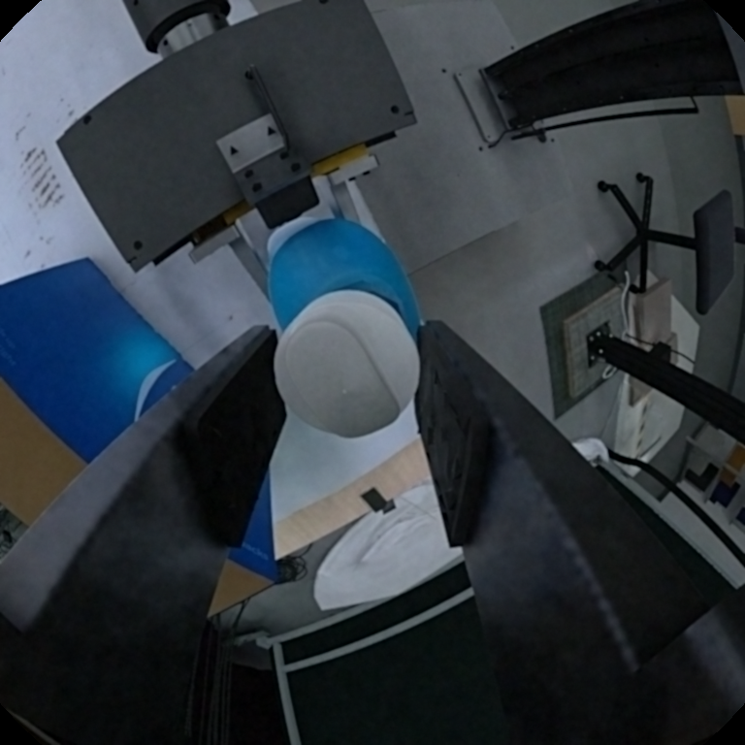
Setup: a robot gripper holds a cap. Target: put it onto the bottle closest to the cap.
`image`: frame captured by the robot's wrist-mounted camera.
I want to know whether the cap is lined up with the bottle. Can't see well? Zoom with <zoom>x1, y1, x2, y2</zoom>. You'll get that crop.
<zoom>140, 170, 420, 450</zoom>
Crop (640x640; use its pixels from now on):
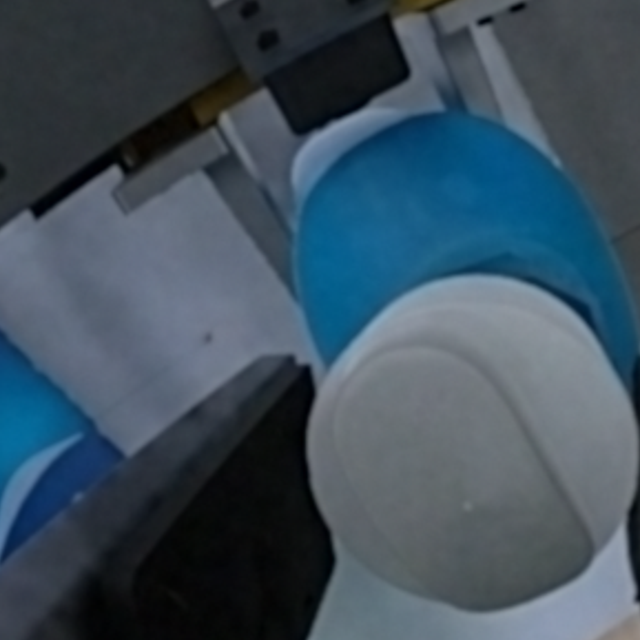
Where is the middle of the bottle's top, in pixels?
(522, 365)
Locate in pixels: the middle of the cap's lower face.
(478, 412)
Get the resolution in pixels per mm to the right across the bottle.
7.3
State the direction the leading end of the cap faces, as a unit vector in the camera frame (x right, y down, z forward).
[-0.02, -0.39, 0.92]
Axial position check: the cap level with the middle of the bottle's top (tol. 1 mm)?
No
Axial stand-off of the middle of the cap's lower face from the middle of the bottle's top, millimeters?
13 mm
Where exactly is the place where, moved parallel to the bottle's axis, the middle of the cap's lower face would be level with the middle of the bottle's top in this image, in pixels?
(455, 377)
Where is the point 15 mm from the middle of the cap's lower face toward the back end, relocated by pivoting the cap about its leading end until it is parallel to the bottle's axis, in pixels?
(511, 464)
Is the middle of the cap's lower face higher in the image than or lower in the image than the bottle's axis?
Lower
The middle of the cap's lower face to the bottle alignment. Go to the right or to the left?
Right
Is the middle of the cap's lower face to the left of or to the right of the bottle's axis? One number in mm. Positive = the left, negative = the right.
9
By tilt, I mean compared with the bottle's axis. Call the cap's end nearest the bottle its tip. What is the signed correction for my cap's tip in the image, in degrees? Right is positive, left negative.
-15°
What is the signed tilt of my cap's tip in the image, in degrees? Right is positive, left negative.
15°
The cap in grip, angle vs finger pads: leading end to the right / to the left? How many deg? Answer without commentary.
0°
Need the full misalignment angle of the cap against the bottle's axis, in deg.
15°
